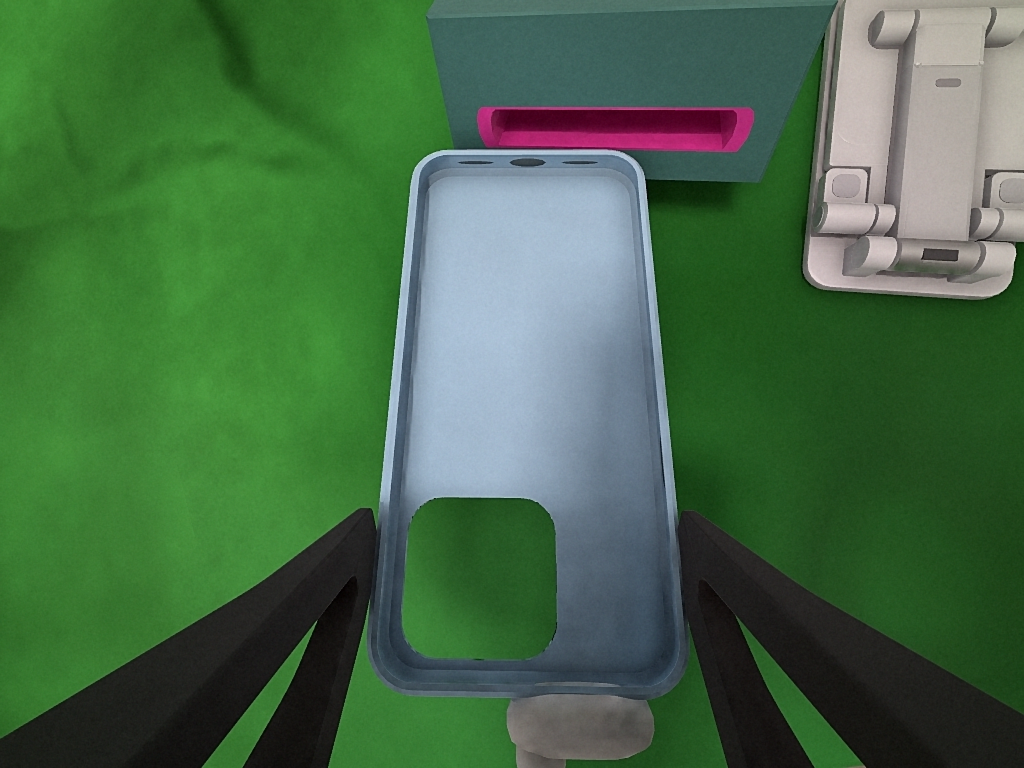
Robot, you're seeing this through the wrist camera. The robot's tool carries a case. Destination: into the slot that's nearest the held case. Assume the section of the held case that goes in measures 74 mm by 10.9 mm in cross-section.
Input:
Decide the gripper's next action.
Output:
Tilt the case's rear end 11 deg left and 11 deg closer to the camera, pivoting on its leading end. Turn it 6 deg counterclockwise, as seen from its rear end. Move the case 23.3 mm right and 10.5 mm closer to the camera. Then guide it straight in.
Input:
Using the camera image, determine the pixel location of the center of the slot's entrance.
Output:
[607, 129]
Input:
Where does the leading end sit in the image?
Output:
[527, 158]
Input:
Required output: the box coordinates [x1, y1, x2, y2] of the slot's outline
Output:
[491, 109, 736, 149]
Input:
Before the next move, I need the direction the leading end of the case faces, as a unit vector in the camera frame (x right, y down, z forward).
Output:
[0.01, -0.95, 0.30]
